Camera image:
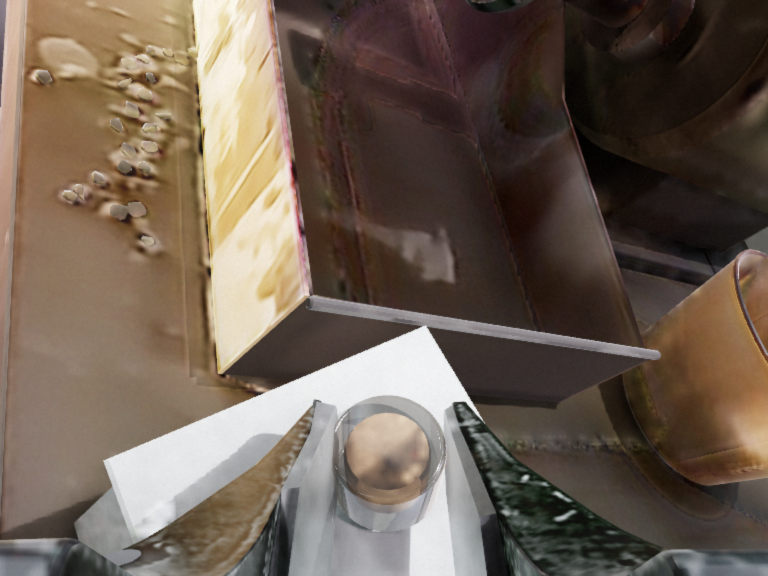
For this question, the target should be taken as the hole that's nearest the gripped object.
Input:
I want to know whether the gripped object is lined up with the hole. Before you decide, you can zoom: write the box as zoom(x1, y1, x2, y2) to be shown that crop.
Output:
zoom(210, 306, 480, 576)
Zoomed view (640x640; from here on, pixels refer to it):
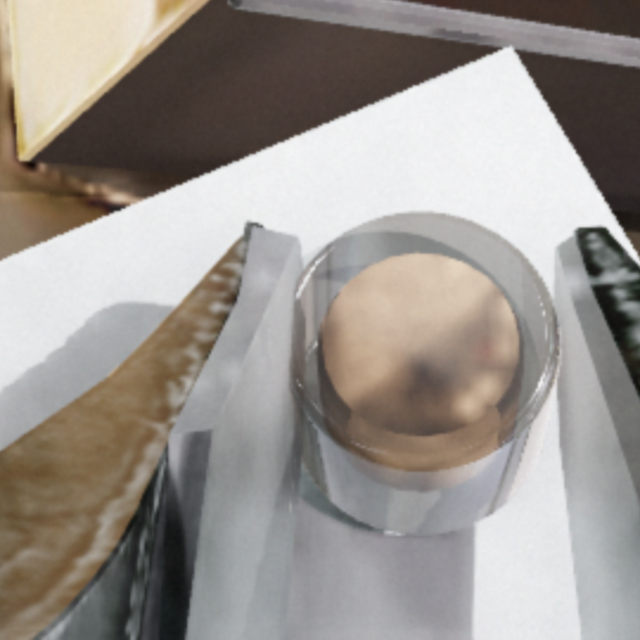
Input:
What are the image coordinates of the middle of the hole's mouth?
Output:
(394, 375)
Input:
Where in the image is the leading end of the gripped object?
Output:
(419, 407)
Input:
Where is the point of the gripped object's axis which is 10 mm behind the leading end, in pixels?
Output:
(420, 362)
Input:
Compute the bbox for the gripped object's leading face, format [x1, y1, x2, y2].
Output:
[291, 290, 548, 536]
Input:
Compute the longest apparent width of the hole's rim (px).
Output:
309 px
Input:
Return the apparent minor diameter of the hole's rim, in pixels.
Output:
292 px
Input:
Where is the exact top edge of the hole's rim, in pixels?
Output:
(395, 231)
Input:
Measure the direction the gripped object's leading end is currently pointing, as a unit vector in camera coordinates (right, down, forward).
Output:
[-0.01, 0.62, 0.78]
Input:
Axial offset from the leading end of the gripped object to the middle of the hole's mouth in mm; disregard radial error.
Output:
3.7 mm
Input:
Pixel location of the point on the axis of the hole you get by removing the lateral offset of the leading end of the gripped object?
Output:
(401, 364)
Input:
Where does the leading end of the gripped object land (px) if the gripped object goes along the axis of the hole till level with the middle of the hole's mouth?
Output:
(411, 417)
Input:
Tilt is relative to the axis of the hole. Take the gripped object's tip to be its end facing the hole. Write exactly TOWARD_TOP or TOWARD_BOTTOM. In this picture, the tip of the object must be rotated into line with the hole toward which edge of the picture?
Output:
TOWARD_TOP
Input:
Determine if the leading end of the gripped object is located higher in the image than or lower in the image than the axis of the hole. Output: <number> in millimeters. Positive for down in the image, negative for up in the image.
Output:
4.0
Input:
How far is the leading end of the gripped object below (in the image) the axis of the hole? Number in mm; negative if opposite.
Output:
4.0
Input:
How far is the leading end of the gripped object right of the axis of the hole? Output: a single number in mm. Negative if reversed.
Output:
1.7
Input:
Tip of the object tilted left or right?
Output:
Right
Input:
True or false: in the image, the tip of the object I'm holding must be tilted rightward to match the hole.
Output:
False
